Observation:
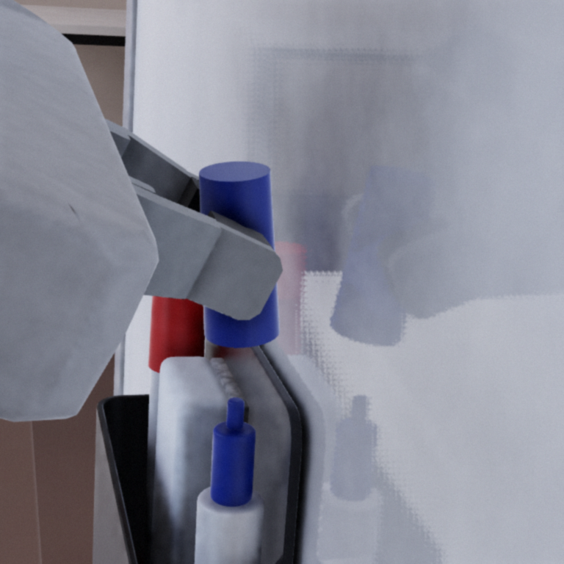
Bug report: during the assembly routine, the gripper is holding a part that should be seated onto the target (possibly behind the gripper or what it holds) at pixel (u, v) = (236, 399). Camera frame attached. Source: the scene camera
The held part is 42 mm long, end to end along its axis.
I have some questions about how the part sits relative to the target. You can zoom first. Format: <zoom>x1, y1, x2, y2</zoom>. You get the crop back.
<zoom>210, 290, 340, 420</zoom>
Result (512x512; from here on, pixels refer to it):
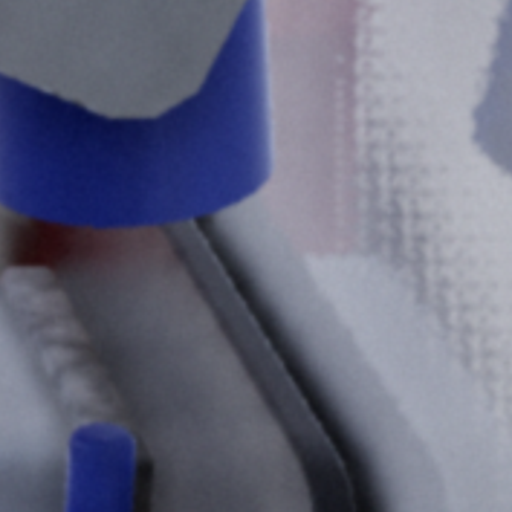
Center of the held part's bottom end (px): (126, 164)
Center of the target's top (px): (103, 431)
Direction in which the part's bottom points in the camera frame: [0.03, 0.93, 0.37]
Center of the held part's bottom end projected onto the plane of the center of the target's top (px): (109, 429)

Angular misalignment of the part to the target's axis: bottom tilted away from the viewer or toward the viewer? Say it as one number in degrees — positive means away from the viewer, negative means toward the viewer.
5

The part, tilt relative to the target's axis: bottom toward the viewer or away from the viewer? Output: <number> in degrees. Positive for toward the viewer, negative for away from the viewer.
-5

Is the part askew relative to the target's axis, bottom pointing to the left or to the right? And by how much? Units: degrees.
Right, 6°

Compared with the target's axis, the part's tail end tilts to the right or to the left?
Left

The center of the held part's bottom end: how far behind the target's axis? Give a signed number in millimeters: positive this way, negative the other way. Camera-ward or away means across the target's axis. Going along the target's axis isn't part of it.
0

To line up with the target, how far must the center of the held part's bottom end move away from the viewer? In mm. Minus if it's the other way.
0
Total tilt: 8°
